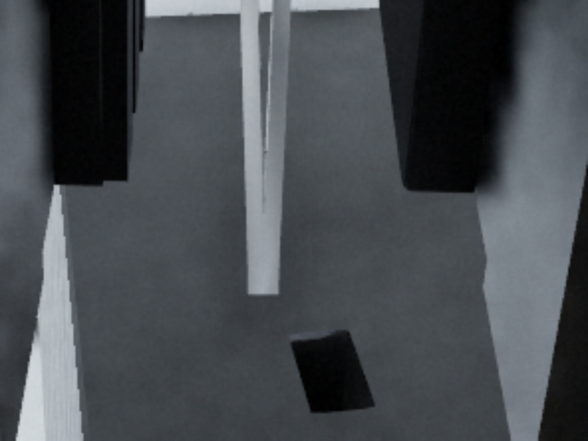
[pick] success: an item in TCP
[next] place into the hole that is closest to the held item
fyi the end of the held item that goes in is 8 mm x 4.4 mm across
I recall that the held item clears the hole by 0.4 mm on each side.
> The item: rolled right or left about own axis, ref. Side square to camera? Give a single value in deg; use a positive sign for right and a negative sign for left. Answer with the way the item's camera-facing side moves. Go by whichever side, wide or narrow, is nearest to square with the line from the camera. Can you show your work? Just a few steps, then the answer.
Across its leading end, its midline runs from (248, 273) to (278, 273)
Square to the camera, that would run from (248, 273) to (278, 273)
So it's rolled about 0°
Answer: 0
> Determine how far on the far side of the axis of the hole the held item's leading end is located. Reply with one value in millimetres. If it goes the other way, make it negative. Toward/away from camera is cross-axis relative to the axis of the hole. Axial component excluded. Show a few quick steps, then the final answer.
Leading end at (263, 273), hole at (330, 369)
Gap along the axis ≈ 3.2 mm
Pushed straight in, it lands at (260, 304)
Its miss has a component of 56.3 px away from the camera
Scale that way ≈ 8.43 px/mm
Offset = 56.3 / 8.43 = 6.7 mm
Answer: +6.7
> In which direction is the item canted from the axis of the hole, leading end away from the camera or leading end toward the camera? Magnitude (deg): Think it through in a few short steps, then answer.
If it were straight, the item would be seen about 52° from end-on
It's seen about 57° from end-on
Its back end leans 57 - 52 = 5° away from the camera, so its leading end points toward the camera
Answer: toward, 5°
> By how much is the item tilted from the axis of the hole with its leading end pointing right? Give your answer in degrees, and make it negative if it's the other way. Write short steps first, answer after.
Leading end at (263, 273)
20 mm back along its center line: (264, 56)
If it were straight, that would be at (279, 67)
The difference has a component of 15.9 px left
At about 12.01 px/mm, that's 15.9 / 12.01 = 1.3 mm
Its back end leans asin(1.3 / 20) = 4° that way, so its leading end points right
Answer: +4
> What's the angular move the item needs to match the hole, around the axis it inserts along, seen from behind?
12 degrees counterclockwise
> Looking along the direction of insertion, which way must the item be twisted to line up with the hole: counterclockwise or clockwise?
counterclockwise
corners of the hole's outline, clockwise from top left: (287, 333), (348, 328), (376, 407), (311, 414)
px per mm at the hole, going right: 12.2
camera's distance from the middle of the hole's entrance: 12.8 cm
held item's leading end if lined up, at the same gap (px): (333, 336)
